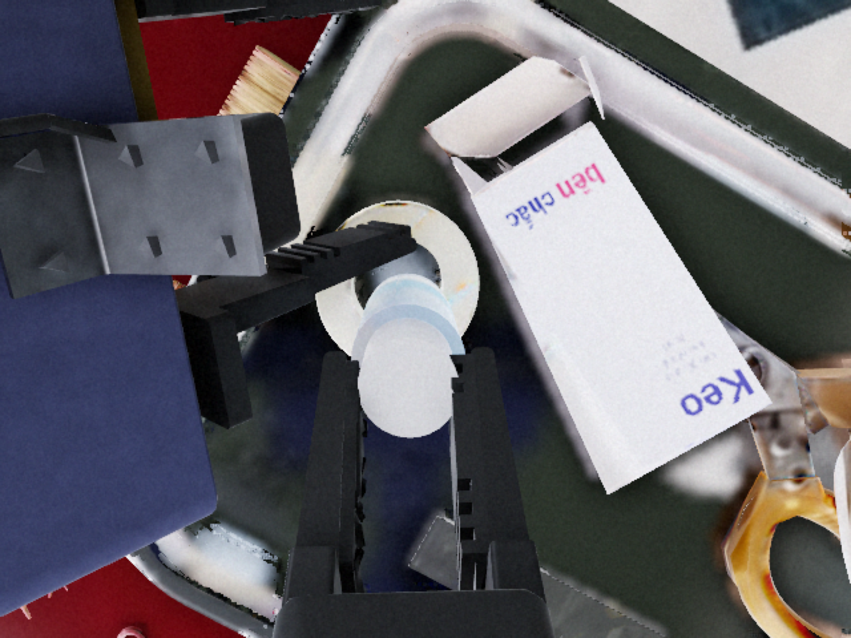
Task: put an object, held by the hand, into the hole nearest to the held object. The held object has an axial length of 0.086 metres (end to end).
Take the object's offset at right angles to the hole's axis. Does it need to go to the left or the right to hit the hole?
left
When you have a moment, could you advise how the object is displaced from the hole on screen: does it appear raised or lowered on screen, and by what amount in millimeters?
Lowered, 4.2 mm
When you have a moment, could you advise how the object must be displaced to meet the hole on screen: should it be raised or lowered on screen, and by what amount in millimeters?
Raised, 4.2 mm
